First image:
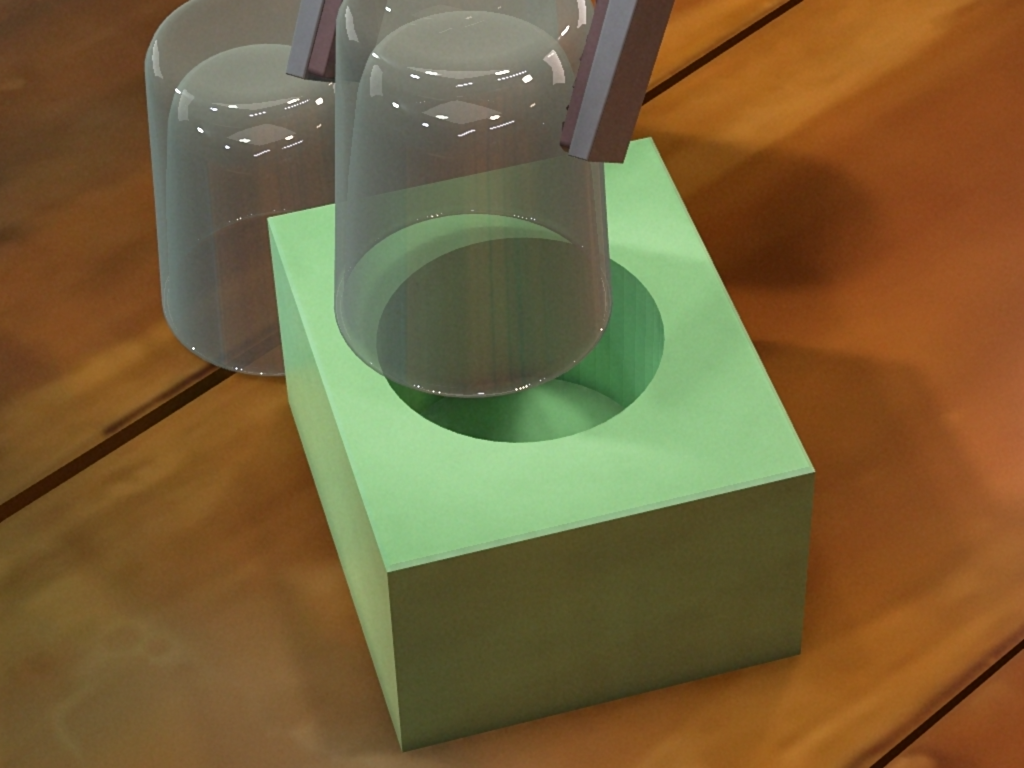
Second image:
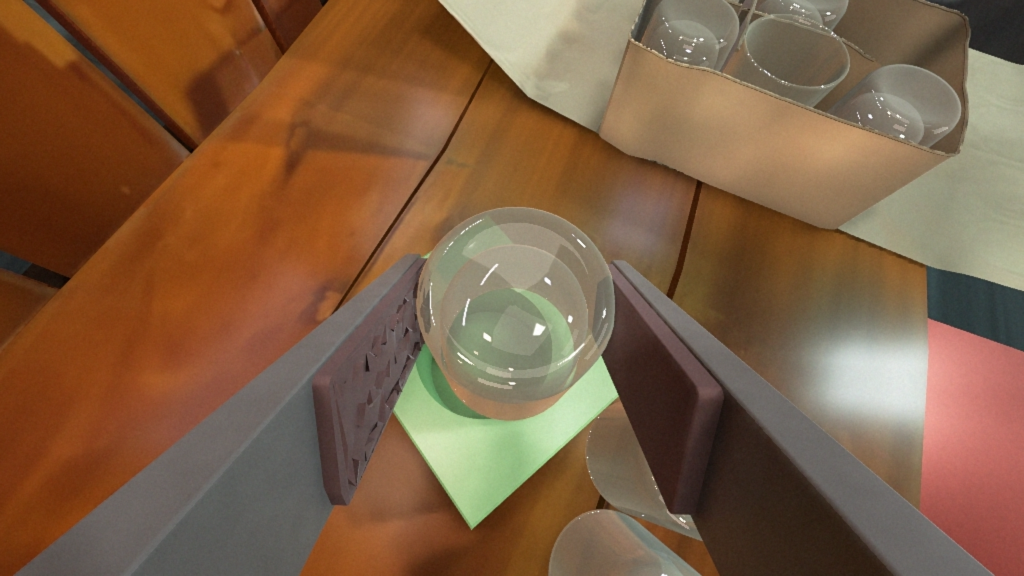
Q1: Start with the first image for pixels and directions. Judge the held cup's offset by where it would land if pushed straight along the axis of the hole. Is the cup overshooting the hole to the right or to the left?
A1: left
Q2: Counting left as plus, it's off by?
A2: 8.1 mm
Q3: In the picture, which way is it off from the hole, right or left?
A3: left
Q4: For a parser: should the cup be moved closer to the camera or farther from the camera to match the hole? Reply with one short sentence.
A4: It should be moved closer to the camera.
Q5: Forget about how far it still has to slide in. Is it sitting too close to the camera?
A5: No
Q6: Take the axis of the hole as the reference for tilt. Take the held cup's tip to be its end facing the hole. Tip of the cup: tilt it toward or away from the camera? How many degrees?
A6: Away, 2°
